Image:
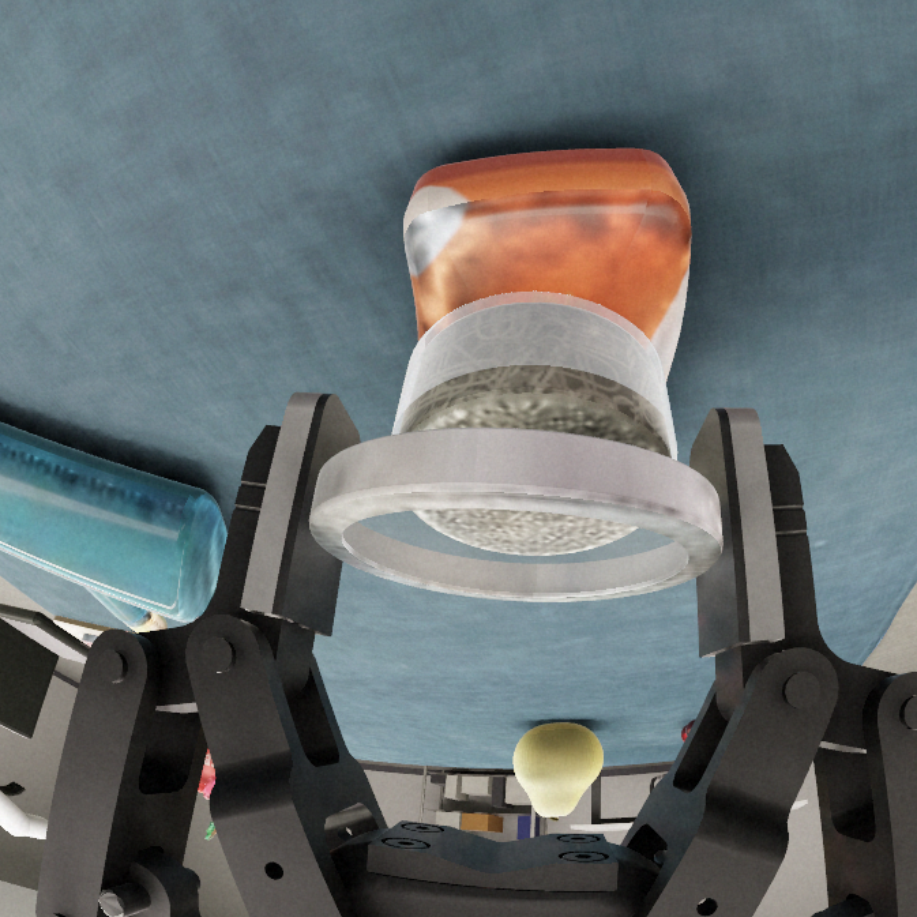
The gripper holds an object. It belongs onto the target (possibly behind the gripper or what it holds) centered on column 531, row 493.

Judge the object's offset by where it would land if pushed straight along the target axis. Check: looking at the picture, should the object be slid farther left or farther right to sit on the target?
Farther right
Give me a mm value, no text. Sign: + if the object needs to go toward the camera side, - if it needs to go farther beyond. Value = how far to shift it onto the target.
-19
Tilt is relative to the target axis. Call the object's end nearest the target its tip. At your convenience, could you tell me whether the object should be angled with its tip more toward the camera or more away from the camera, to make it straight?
Away
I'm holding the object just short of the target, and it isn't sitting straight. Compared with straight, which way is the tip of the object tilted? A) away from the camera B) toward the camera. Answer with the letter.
B
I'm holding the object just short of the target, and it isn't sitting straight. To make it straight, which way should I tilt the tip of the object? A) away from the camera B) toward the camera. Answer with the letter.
A
